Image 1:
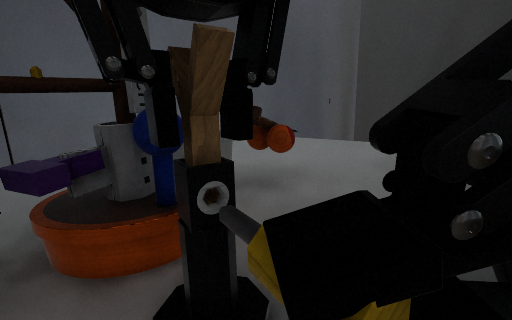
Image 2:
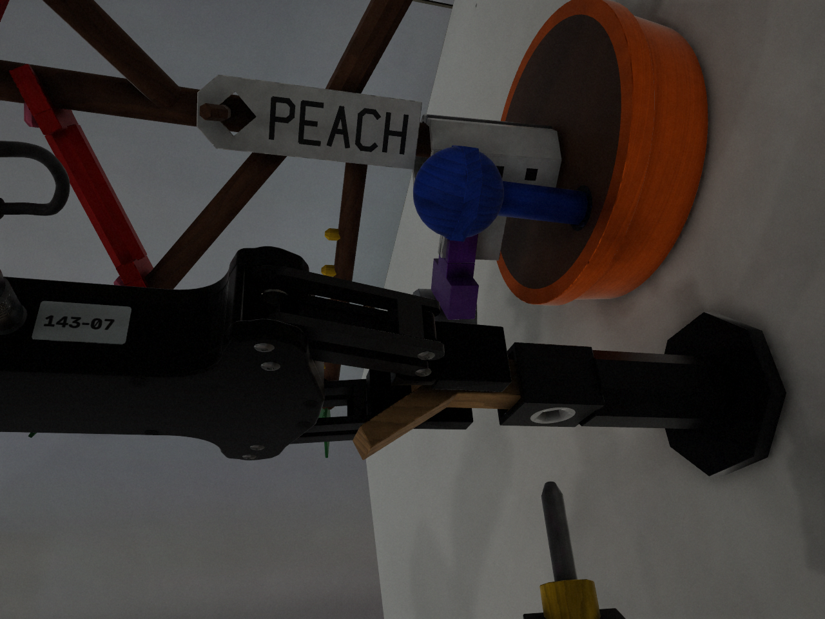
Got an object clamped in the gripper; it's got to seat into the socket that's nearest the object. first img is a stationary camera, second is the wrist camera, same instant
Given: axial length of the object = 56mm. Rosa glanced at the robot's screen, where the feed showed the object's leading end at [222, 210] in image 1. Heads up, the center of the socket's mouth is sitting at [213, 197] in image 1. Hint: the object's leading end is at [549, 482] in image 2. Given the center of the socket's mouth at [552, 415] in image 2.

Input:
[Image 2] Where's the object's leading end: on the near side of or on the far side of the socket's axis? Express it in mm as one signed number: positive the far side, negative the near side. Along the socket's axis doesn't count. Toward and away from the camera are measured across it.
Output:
+2.9
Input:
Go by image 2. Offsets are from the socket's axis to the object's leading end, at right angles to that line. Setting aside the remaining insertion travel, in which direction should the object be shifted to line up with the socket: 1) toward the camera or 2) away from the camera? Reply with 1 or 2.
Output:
1
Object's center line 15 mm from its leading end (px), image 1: [245, 227]
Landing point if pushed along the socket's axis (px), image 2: [538, 420]
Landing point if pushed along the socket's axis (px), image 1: [202, 194]
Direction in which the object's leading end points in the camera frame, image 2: [-0.06, -0.86, 0.50]
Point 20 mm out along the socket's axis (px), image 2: [564, 479]
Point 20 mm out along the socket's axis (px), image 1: [236, 214]
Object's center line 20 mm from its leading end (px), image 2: [561, 552]
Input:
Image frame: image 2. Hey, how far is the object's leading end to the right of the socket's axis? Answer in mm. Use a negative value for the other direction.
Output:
-4.5
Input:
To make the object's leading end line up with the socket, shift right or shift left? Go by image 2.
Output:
Right
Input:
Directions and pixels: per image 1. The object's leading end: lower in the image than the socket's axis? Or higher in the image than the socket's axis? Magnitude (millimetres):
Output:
Higher, 2.4 mm
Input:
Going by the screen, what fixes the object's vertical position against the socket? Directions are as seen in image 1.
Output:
Bring it lower
